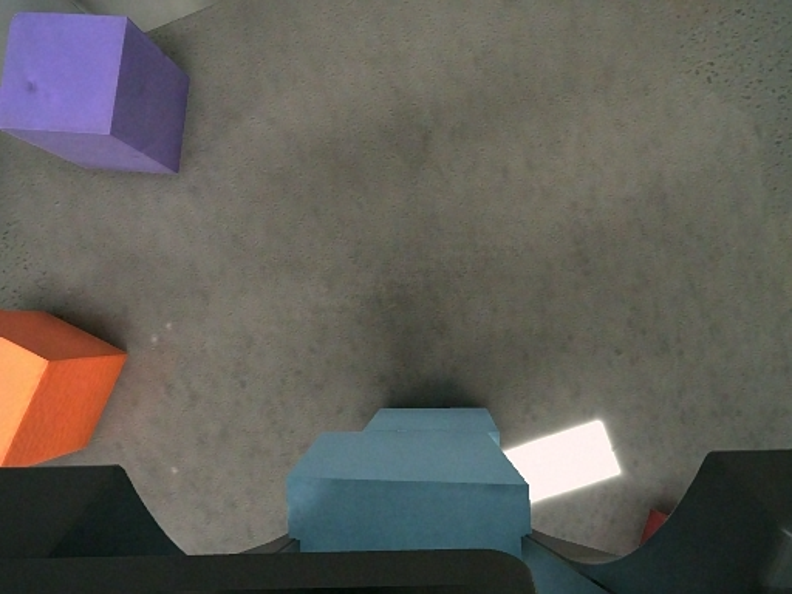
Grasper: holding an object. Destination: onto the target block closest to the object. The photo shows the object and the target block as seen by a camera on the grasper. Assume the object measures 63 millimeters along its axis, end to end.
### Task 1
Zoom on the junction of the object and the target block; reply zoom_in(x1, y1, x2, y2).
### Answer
zoom_in(230, 204, 620, 594)
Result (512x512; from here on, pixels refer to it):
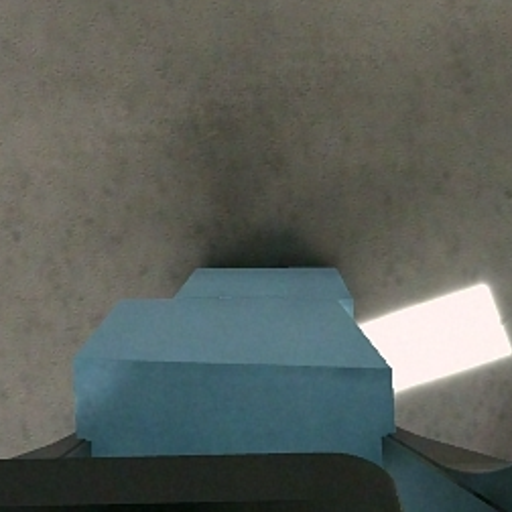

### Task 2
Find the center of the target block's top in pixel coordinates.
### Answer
(265,396)

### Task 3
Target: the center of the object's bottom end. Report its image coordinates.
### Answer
(230,405)

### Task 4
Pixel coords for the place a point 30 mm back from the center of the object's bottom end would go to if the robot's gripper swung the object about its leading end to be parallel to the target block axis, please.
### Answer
(220,454)

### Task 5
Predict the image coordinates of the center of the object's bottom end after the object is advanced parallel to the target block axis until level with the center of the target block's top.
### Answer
(237,367)

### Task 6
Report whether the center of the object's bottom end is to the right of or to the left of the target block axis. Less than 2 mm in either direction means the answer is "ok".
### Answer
left

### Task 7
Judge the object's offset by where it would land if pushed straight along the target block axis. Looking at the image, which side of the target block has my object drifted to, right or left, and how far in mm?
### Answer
Left, 10.0 mm

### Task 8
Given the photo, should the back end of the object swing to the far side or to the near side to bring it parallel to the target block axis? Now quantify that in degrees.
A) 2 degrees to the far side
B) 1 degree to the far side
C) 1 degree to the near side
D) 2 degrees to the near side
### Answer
A

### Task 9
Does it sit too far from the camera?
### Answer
No.

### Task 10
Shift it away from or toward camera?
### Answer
Away

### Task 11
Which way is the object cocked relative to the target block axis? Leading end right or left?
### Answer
left

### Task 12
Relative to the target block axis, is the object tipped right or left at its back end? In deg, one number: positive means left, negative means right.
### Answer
-5
